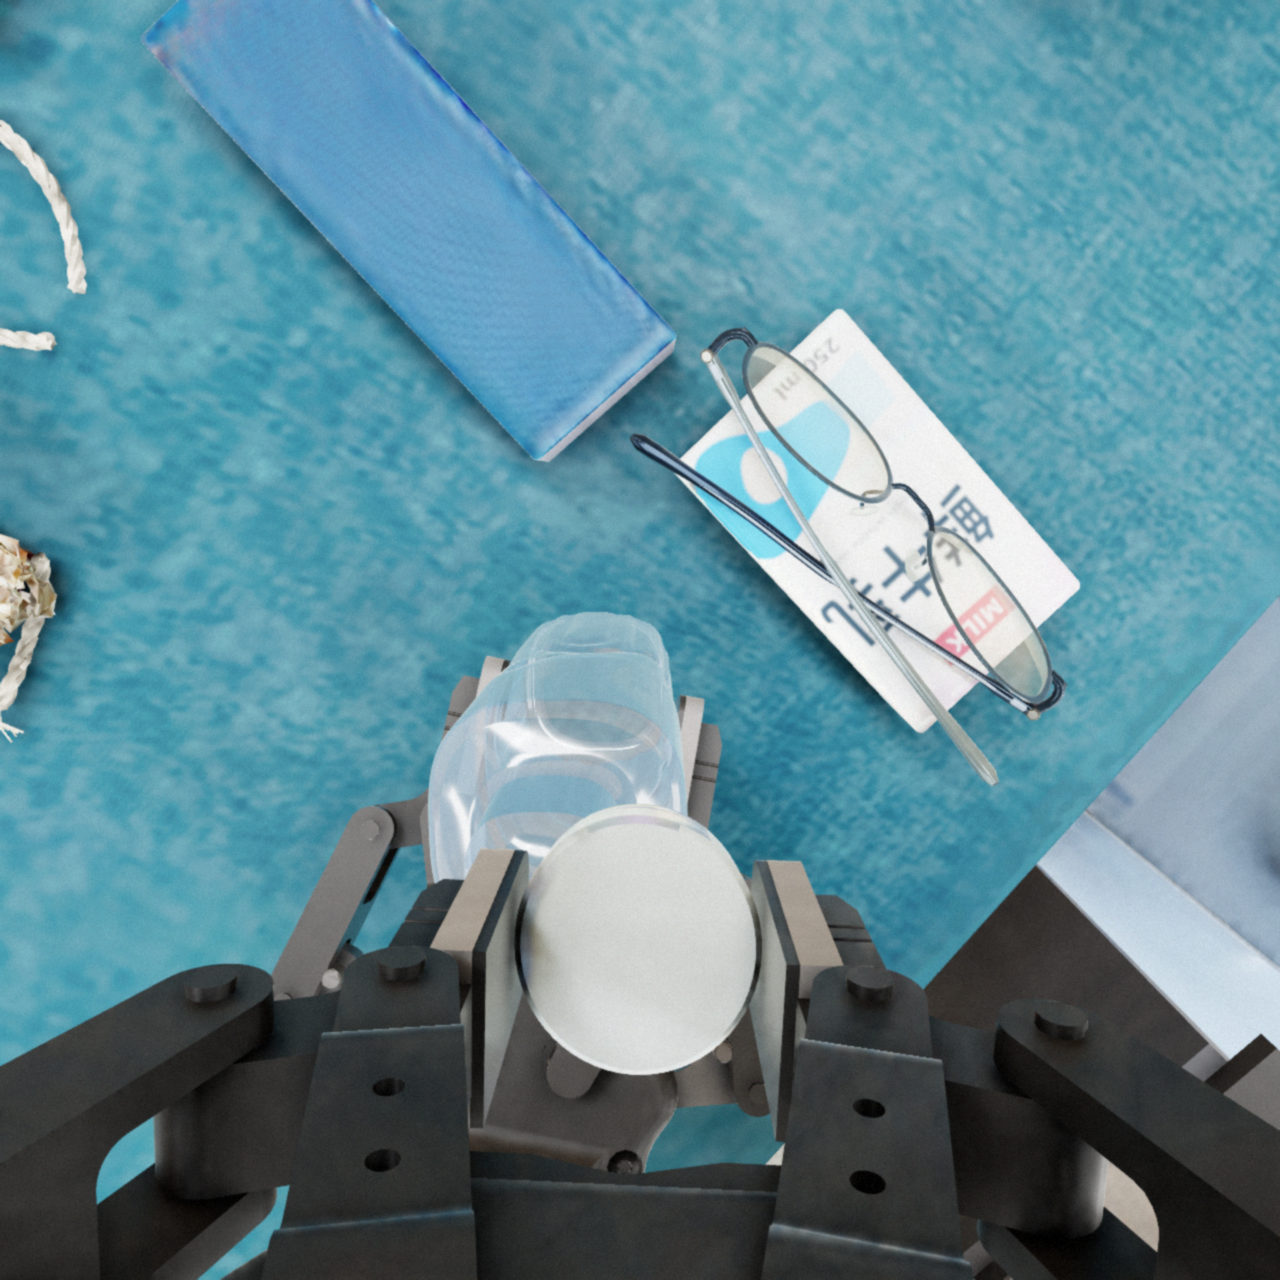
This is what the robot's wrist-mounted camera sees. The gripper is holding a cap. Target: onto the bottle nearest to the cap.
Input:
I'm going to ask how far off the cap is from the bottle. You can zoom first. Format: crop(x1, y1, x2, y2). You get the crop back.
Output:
crop(310, 500, 920, 1110)
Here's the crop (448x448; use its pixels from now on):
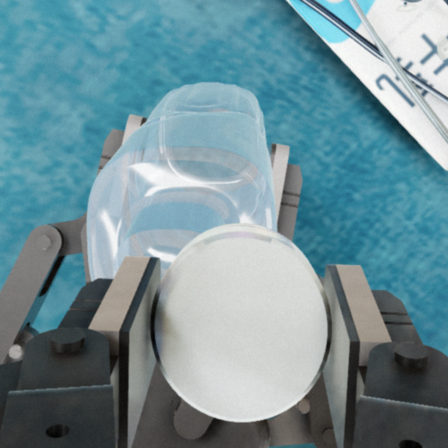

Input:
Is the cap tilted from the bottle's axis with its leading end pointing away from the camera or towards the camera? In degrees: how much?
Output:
12° away
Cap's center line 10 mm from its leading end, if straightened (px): (240, 329)
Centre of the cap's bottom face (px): (241, 307)
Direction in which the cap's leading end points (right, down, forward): [0.00, 0.06, 1.00]
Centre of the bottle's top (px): (169, 286)

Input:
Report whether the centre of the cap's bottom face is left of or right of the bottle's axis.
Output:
Right

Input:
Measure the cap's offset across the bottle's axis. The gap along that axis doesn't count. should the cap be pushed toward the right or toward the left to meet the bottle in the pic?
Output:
toward the left
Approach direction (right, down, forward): [0.01, -0.16, 0.99]
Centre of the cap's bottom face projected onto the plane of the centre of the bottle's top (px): (242, 285)

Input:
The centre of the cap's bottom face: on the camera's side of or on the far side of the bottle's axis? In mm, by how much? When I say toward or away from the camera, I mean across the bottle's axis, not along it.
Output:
2.6 mm to the camera's side

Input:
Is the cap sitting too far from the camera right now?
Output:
No
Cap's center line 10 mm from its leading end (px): (241, 318)
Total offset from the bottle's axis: 16.1 mm
